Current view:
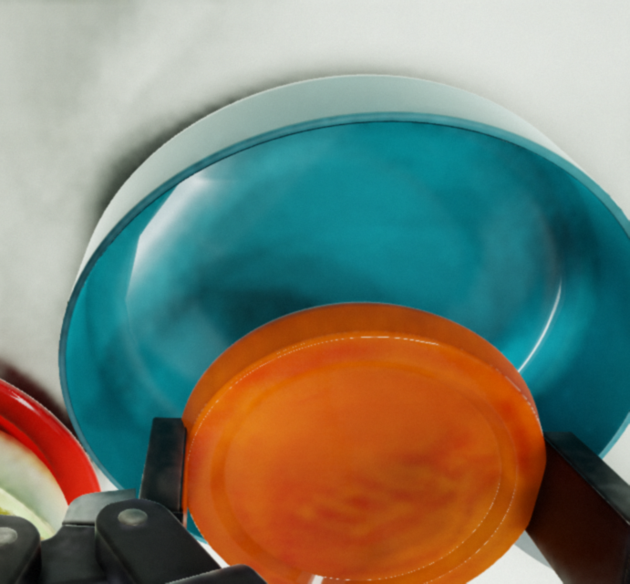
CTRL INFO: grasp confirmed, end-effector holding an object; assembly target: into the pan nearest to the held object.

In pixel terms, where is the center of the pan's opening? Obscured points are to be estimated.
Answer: (343, 384)
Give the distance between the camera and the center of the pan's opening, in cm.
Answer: 16.3 cm
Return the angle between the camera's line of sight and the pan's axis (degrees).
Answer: 41°
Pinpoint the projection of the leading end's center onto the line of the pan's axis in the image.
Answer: (345, 394)
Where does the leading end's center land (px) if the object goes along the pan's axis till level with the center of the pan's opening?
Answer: (348, 438)
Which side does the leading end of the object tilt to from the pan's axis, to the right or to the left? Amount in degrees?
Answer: left, 2°
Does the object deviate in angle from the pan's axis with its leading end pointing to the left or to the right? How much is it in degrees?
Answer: left, 2°
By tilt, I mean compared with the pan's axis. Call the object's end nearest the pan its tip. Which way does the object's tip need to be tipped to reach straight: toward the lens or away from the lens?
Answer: Toward the lens, by 4°.
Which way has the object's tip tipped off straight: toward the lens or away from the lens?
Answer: Away from the lens, by 4°.
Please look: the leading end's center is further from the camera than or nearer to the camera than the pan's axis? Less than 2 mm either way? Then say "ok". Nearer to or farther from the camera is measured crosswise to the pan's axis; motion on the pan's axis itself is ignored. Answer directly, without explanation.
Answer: further
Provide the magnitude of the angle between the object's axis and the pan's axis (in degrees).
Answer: 5°
